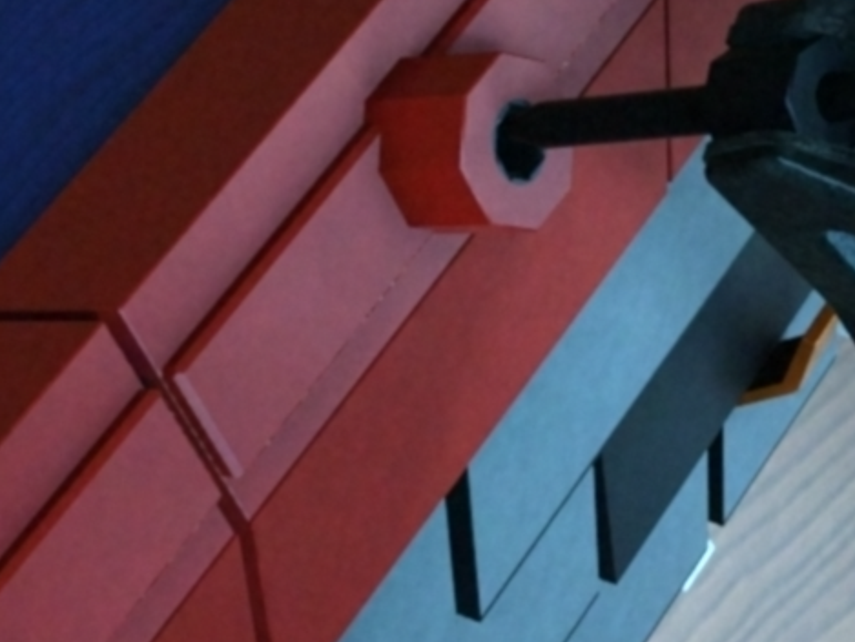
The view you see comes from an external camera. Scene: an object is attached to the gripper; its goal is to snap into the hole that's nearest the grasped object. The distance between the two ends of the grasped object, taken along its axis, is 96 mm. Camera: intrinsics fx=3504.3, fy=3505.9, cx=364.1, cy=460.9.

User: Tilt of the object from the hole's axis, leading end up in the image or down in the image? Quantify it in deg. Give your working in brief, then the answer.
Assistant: Leading end at (512, 128)
50 mm back along its center line: (807, 100)
If it were straight, that would be at (844, 112)
The difference has a component of 13.8 px up in the image
At about 8.72 px/mm, that's 13.8 / 8.72 = 1.6 mm
Its rear end leans asin(1.6 / 50) = 2° that way, so its leading end points down in the image
=> down, 2 degrees

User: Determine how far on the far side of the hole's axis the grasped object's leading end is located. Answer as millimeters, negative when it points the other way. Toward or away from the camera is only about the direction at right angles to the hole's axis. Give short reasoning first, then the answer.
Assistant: Leading end at (512, 128), hole at (519, 142)
Gap along the axis ≈ 2.3 mm
Pushed straight in, it lands at (498, 128)
Its miss has a component of 20.6 px closer to the camera
Scale that way ≈ 5.05 px/mm
Offset = 20.6 / 5.05 = 4.1 mm
=> -4.1

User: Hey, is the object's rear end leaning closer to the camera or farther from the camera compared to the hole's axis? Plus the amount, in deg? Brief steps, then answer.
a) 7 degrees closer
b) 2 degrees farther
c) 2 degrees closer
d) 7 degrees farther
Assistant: If it were straight, the object would be seen about 50° from end-on
It's seen about 43° from end-on
Its rear end leans 50 - 43 = 7° closer to the camera, so its leading end points farther from the camera
=> a

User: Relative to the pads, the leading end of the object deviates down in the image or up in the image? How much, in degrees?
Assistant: 0 degrees

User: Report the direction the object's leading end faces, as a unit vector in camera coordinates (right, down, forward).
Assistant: [-0.64, -0.01, 0.77]

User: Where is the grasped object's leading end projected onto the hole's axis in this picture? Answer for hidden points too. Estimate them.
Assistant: (533, 141)
